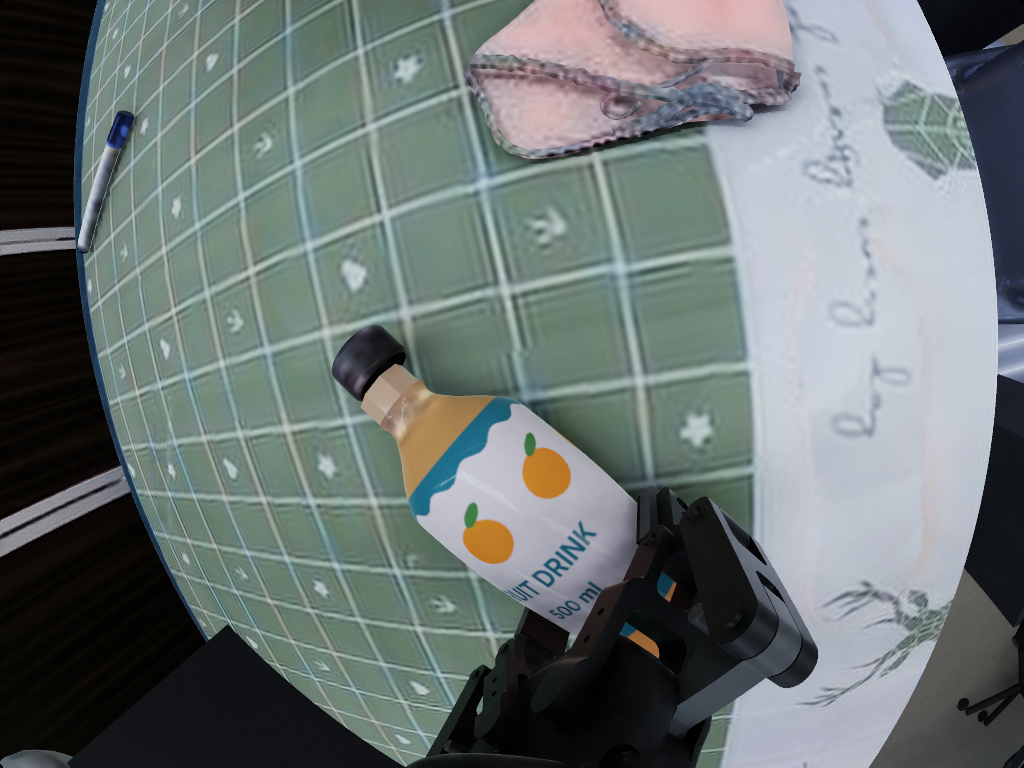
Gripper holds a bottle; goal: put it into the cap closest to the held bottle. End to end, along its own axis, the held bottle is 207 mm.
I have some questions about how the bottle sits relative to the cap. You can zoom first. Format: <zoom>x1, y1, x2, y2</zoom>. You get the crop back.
<zoom>320, 290, 530, 500</zoom>
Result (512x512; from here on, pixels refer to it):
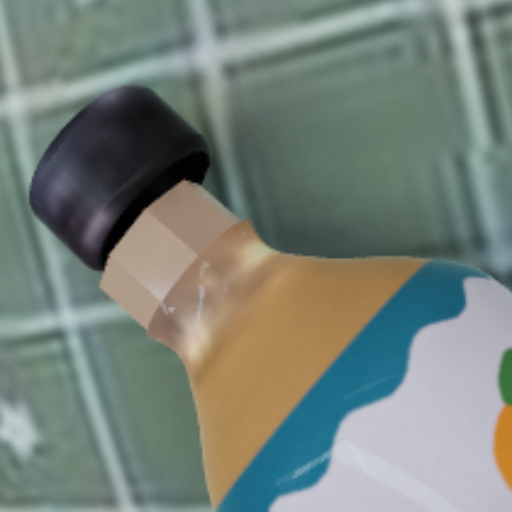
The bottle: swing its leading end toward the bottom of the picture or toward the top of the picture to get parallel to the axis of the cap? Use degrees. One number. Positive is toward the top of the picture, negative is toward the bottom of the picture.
+1
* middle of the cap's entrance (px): (155, 210)
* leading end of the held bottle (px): (149, 234)
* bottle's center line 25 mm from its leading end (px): (258, 331)
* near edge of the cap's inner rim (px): (138, 193)
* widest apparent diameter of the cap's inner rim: 153 px
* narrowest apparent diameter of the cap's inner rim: 44 px
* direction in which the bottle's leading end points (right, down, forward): [-0.77, -0.64, 0.05]
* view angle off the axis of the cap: 73°
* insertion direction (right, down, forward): [-0.76, -0.65, 0.06]
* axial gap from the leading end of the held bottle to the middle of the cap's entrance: 2.1 mm
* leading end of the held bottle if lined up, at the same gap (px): (164, 218)
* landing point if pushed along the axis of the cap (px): (141, 226)
